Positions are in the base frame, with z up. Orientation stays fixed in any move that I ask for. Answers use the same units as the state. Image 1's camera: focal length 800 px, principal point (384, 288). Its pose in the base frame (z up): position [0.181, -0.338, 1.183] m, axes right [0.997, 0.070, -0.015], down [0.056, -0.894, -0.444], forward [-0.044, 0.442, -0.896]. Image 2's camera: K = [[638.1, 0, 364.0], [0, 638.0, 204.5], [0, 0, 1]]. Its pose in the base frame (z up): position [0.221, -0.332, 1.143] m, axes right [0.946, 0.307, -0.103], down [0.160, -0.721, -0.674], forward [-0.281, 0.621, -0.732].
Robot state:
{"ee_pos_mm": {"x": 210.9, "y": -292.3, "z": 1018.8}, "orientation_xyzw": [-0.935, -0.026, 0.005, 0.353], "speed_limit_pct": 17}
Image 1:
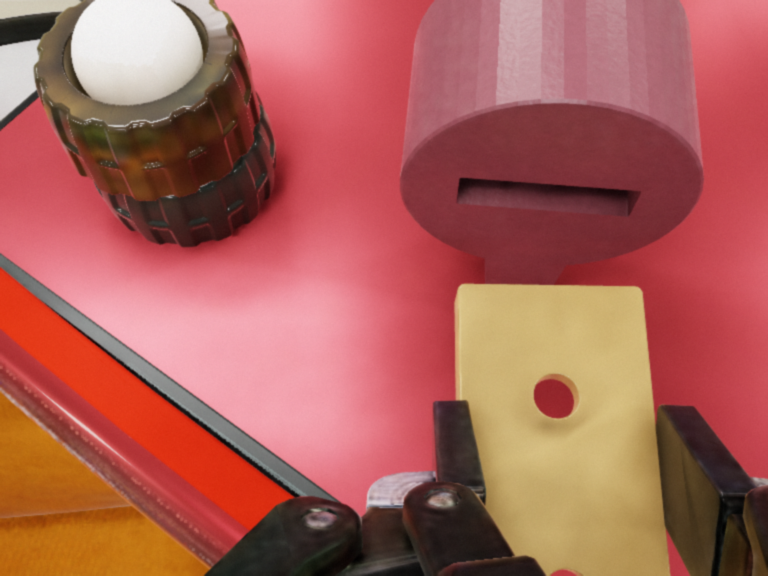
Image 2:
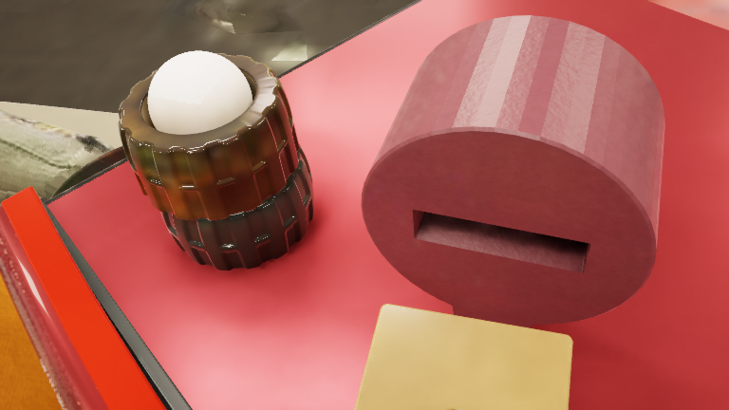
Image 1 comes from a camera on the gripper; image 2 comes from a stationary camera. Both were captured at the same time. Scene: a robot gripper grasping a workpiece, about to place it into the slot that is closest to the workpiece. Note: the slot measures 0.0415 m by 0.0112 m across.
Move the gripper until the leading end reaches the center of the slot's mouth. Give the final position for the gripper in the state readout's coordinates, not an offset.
{"x": 211.4, "y": -267.4, "z": 1018.6}
